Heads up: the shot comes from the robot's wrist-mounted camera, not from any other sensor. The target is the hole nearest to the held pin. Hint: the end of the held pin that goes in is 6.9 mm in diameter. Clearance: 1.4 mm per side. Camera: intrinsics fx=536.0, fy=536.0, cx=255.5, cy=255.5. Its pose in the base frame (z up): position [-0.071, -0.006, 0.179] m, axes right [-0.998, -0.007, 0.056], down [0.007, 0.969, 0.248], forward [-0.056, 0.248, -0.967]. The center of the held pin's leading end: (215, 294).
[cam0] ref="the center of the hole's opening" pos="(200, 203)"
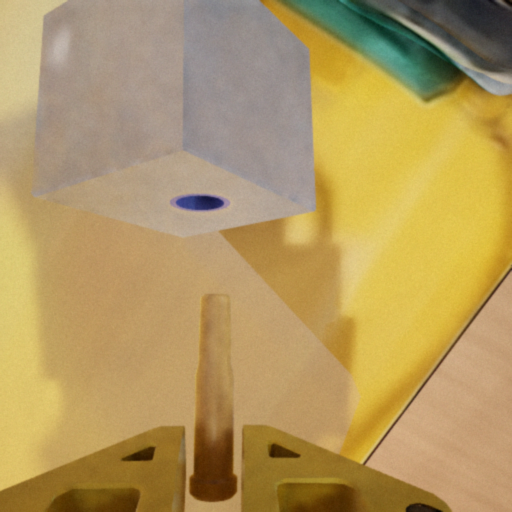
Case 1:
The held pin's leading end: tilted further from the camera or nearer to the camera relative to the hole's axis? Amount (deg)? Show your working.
If it were straight, the held pin would be seen about 82° from end-on
It's seen about 87° from end-on
Its rear end leans 87 - 82 = 5° further from the camera, so its leading end points nearer to the camera
Answer: nearer, 5°
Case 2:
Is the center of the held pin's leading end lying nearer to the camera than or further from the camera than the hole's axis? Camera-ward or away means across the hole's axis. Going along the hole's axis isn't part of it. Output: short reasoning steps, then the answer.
Leading end at (215, 294), hole at (200, 203)
Gap along the axis ≈ 19.3 mm
Pushed straight in, it lands at (215, 193)
Its miss has a component of 10.2 px nearer to the camera
Scale that way ≈ 1.57 px/mm
Offset = 10.2 / 1.57 = 6.5 mm
Answer: nearer
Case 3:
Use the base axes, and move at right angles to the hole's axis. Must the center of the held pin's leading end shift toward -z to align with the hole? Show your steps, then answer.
Move to the right ≈ -3.0 mm, along [-1.00, 0.02, -0.03]
Move further from the camera ≈ 6.5 mm, along [0.03, 0.44, -0.90]
z: -3.0 × -0.03 + 6.5 × -0.9 = -5.8 mm
Answer: yes
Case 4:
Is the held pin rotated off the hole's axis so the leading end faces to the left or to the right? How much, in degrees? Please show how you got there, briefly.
Leading end at (215, 294)
30 mm back along its center line: (213, 465)
If it were straight, that would be at (216, 468)
The difference has a component of 2.5 px to the left
At about 5.78 px/mm, that's 2.5 / 5.78 = 0.4 mm
Its rear end leans asin(0.4 / 30) = 1° that way, so its leading end points to the right
Answer: right, 1°
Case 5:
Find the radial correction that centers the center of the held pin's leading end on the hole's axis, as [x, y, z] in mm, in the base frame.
[3.2, 2.8, -5.7]
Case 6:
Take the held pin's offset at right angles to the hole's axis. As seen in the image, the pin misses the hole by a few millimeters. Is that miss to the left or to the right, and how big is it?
To the right, 3.0 mm
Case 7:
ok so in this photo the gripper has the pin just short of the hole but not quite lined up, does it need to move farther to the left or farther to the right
farther to the left
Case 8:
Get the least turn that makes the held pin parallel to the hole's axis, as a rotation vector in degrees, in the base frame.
[5, 0, 1]
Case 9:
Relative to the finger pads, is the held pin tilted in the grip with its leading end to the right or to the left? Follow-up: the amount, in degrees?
0°
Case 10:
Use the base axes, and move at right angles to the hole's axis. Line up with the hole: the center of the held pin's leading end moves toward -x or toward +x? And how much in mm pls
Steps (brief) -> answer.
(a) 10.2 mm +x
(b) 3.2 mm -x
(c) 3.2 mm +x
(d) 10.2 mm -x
Move to the right ≈ -3.0 mm, along [-1.00, 0.02, -0.03]
Move further from the camera ≈ 6.5 mm, along [0.03, 0.44, -0.90]
x: -3.0 × -1.0 + 6.5 × 0.03 = 3.2 mm
Answer: c
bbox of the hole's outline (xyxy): [175, 195, 224, 210]
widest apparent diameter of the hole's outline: 49 px
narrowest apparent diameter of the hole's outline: 15 px
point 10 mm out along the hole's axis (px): (199, 251)
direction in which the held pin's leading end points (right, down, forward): [0.00, -0.99, 0.12]
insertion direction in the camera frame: [-0.02, -0.98, 0.20]
